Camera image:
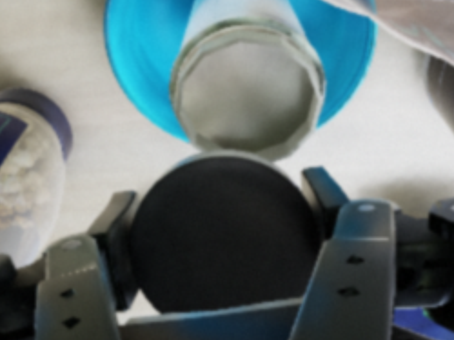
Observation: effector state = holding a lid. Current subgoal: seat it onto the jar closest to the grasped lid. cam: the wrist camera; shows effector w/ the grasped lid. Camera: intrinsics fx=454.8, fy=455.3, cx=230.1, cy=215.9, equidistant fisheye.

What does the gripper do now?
Tilt the lid's tail end 26 deg away from the viewer, pivoting on its leading end. Shift the lid 8 mm to the right and 26 mm toward the viewer. Then slide it straight on.
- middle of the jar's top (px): (249, 107)
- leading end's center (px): (224, 238)
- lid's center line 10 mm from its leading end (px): (224, 250)
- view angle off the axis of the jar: 27 deg
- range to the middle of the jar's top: 13.6 cm
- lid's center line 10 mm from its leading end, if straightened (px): (224, 265)
